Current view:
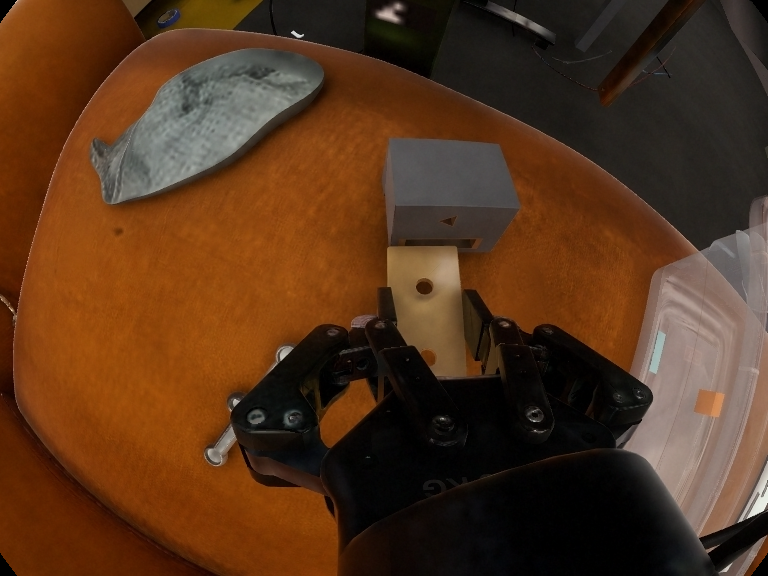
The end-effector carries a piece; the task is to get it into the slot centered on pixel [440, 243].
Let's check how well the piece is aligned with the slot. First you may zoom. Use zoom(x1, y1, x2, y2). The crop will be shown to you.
zoom(320, 190, 510, 380)
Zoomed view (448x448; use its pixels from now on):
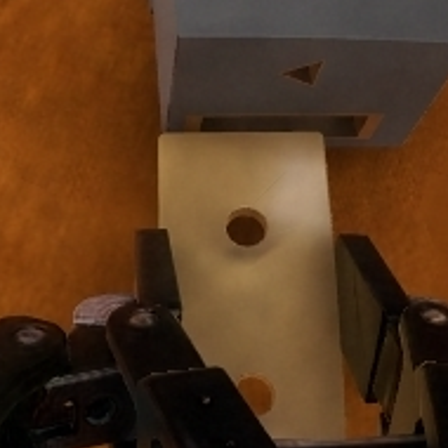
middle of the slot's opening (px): [283, 127]
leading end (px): [240, 140]
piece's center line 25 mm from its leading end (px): [245, 236]
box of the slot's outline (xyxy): [197, 116, 369, 139]
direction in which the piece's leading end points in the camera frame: [0.00, -0.94, 0.35]
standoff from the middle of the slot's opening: 1.6 mm
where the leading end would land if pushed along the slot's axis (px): [239, 134]

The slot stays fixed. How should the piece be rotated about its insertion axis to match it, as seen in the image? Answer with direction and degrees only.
clockwise 5 degrees

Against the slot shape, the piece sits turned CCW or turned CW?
CCW

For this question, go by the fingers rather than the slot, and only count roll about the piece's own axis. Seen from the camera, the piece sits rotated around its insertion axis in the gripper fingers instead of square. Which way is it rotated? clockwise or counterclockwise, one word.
counterclockwise

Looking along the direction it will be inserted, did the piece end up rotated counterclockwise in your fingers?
Yes

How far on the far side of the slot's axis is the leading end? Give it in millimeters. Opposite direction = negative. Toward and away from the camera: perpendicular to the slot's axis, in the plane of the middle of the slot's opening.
0.9

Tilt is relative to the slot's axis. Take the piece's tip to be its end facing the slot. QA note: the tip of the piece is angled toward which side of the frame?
Right

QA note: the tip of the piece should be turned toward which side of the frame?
Left
